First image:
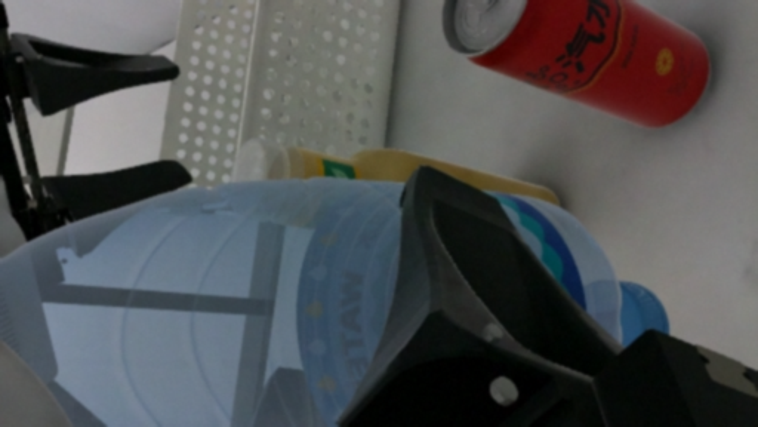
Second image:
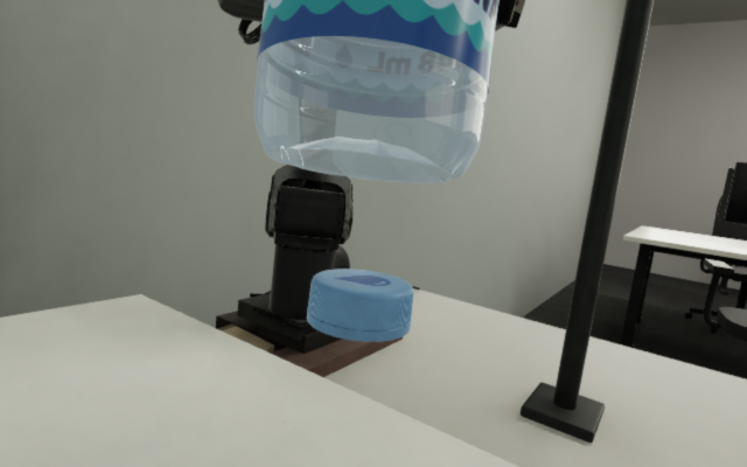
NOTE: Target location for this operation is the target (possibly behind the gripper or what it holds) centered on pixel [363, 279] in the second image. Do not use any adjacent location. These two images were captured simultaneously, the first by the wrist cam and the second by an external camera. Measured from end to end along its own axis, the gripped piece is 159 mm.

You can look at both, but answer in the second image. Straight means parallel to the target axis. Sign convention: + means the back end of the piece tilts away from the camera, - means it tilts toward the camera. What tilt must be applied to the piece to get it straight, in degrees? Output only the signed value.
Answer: -7.7

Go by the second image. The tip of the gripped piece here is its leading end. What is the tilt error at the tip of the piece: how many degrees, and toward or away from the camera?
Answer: 7.7° toward the camera

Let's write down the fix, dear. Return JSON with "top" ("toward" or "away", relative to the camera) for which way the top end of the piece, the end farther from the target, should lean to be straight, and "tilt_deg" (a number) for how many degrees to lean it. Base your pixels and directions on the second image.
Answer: {"top": "toward", "tilt_deg": 7.7}

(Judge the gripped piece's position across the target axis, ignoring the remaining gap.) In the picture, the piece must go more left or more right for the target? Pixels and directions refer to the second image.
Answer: More right

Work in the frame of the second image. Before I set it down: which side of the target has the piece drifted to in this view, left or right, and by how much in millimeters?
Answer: Left, 3.9 millimeters

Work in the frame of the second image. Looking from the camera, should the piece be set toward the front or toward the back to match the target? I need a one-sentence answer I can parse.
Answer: It should be set toward the back.
